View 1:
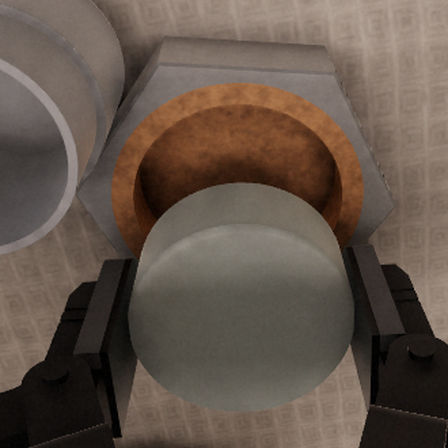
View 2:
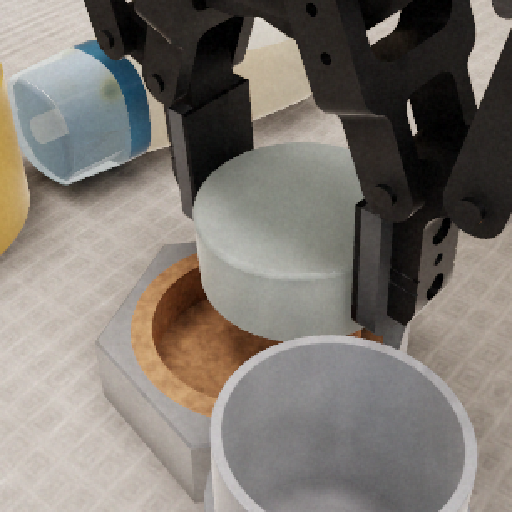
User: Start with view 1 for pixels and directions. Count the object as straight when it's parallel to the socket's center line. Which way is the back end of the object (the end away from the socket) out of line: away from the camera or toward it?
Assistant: Toward it
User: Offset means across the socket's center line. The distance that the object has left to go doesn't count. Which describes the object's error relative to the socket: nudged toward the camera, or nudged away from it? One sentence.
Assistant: It's nudged away from the camera.
